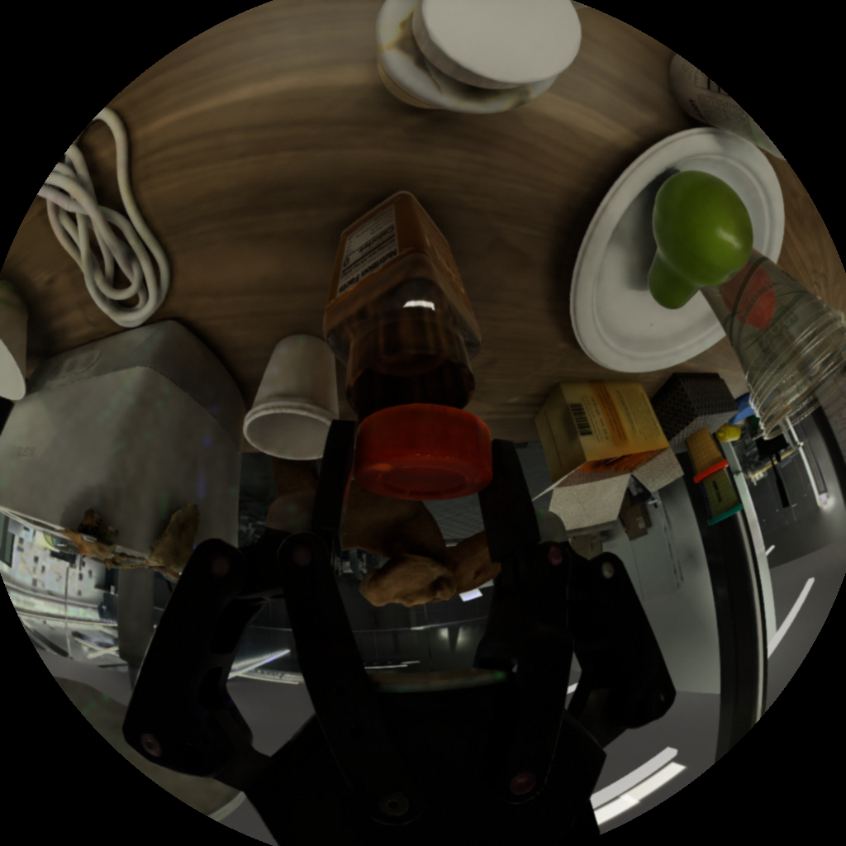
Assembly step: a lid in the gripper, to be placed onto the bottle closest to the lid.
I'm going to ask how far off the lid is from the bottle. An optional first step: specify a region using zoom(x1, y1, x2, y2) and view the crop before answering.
zoom(270, 280, 530, 540)
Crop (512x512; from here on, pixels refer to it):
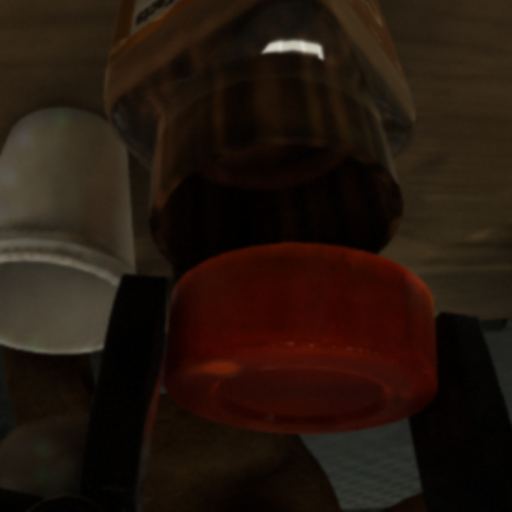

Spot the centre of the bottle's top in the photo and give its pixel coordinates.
(277, 226)

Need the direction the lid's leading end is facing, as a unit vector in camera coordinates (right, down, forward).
[0.02, -0.87, 0.49]

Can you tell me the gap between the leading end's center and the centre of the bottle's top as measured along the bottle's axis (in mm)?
5

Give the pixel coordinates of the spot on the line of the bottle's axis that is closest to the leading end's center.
(280, 253)

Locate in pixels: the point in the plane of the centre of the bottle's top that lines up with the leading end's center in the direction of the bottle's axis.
(299, 289)

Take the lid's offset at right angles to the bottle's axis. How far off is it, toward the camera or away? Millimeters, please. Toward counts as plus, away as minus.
-19 mm

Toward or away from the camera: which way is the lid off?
Away from the camera

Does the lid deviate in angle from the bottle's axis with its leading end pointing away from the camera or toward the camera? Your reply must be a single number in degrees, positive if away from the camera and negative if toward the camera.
-1

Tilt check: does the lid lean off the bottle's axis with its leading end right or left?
Right

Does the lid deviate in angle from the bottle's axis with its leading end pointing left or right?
Right
